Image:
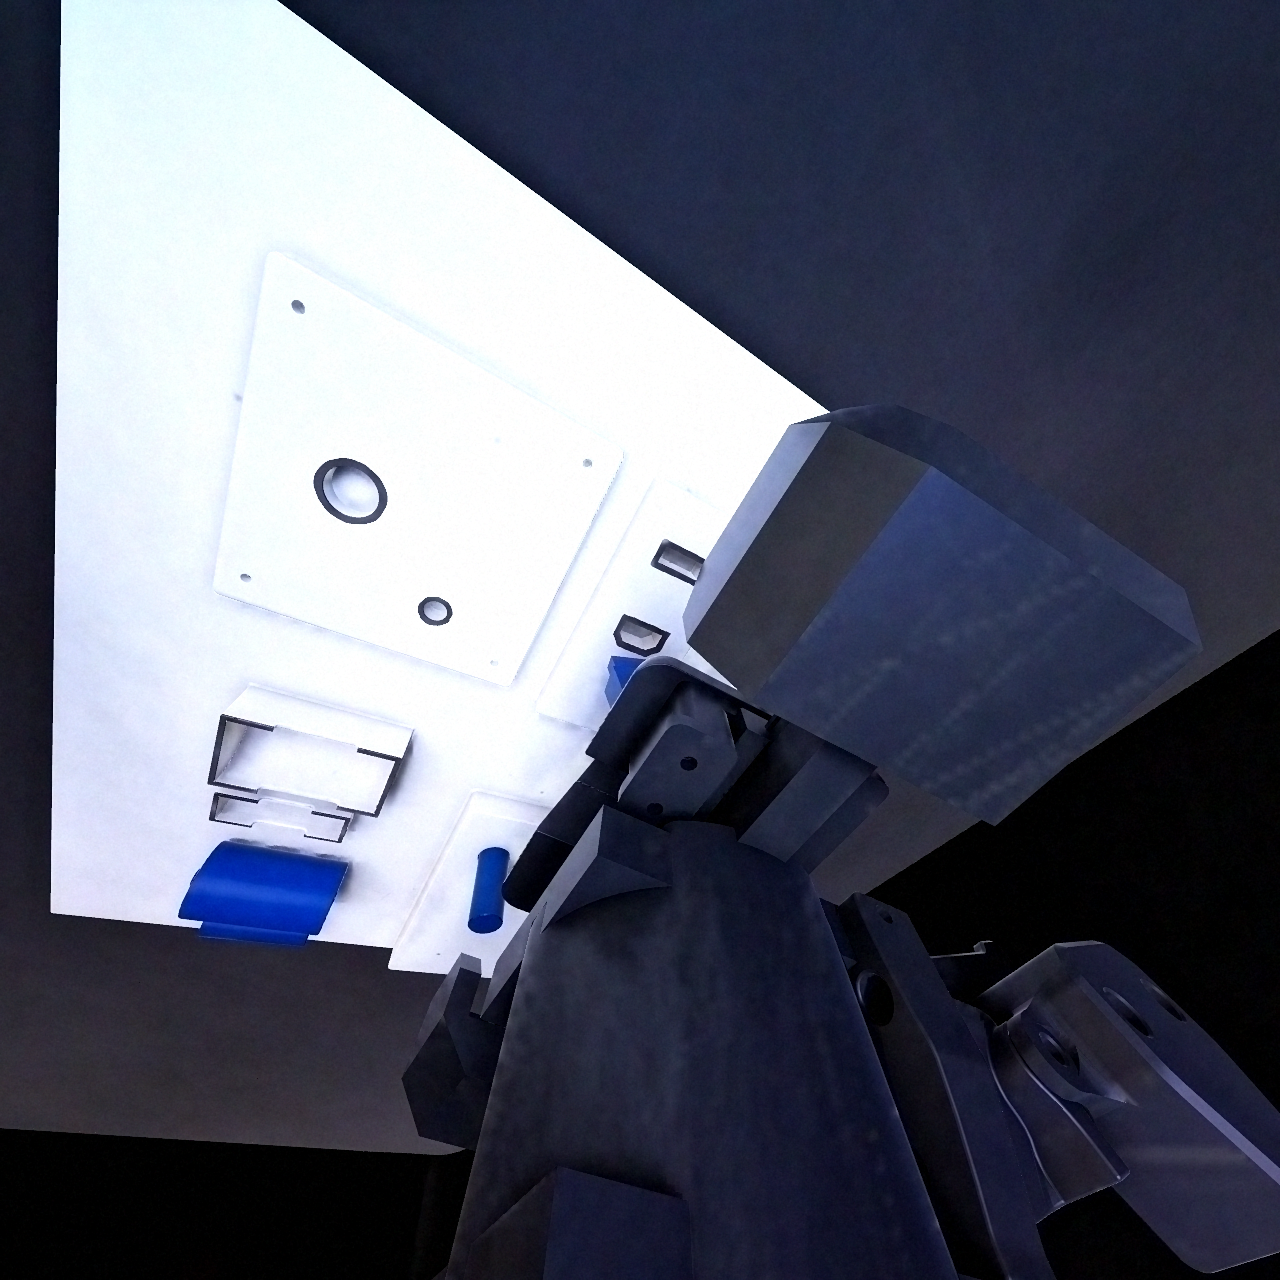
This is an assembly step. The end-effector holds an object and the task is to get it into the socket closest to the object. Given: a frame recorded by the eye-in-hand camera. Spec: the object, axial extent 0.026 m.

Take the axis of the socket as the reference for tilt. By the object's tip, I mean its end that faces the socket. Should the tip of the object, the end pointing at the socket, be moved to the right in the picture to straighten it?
Yes
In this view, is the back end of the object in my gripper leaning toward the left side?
No
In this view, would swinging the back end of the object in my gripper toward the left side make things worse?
No
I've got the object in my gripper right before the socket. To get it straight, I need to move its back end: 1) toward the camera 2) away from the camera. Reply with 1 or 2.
1
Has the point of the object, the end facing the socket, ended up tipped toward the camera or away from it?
Toward the camera
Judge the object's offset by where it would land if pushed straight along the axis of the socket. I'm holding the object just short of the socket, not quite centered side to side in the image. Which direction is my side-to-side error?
Leftward.
